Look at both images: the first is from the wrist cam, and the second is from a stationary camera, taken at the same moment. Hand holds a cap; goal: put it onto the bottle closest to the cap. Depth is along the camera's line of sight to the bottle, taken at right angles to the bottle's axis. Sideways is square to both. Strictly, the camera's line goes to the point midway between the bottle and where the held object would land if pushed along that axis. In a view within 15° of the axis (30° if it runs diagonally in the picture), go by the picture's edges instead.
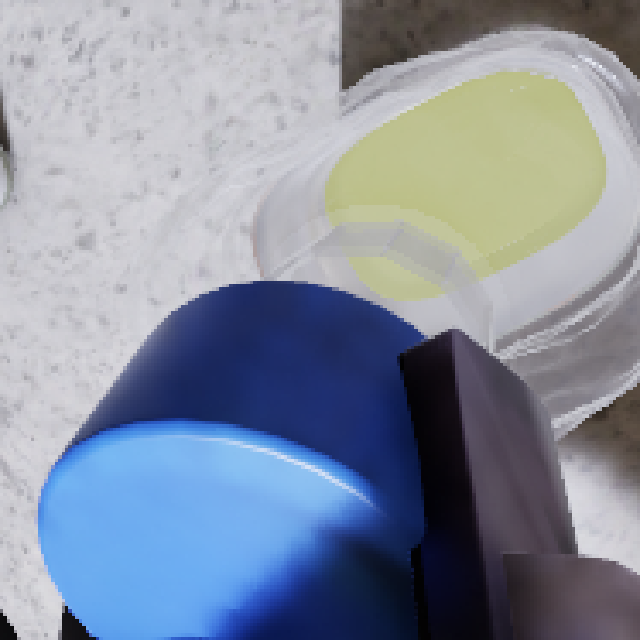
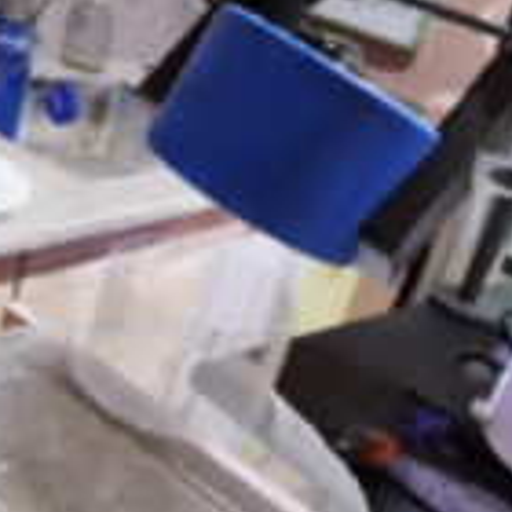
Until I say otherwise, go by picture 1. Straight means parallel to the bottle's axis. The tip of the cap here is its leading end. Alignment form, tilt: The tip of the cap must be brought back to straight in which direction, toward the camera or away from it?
The tip must be brought back 16° away from the camera.

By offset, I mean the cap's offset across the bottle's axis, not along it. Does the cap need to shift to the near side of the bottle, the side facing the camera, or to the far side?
near

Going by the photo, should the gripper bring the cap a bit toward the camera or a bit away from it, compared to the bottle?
A bit toward the camera, 3 mm.
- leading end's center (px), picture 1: (303, 434)
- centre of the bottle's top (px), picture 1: (354, 378)
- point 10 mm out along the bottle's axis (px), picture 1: (340, 403)
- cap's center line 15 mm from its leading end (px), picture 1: (268, 522)
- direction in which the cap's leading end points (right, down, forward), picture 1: [0.22, -0.38, 0.90]
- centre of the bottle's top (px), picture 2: (203, 280)
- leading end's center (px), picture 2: (247, 201)
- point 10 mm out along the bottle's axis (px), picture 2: (219, 230)
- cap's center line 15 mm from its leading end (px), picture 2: (294, 126)
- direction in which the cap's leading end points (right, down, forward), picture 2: [-0.52, 0.83, 0.21]
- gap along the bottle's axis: 17 mm
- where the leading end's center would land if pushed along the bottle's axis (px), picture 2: (218, 288)
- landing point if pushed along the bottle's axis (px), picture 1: (332, 388)

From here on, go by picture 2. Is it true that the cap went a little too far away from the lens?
No
